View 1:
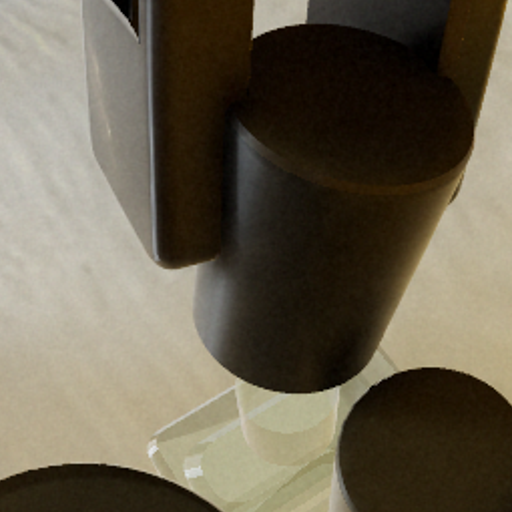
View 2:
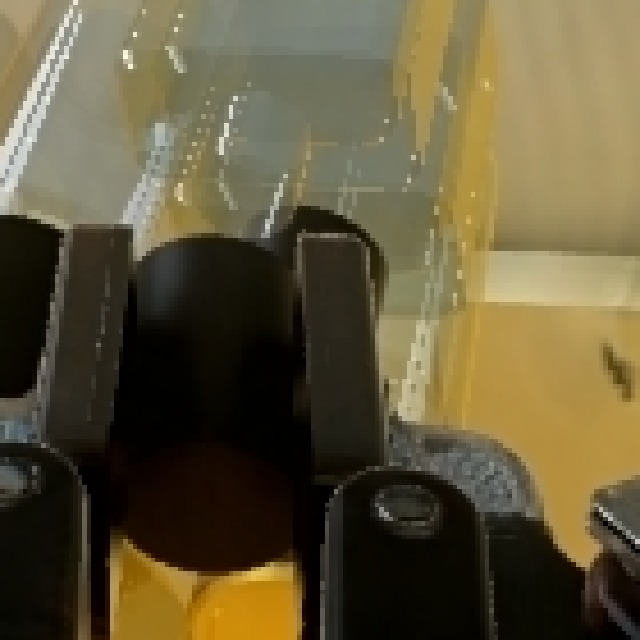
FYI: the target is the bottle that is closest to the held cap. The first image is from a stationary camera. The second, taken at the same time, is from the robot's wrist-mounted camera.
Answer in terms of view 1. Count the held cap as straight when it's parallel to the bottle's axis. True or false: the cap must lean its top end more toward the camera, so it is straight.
True
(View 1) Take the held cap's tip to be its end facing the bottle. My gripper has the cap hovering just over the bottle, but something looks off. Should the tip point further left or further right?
Further right.
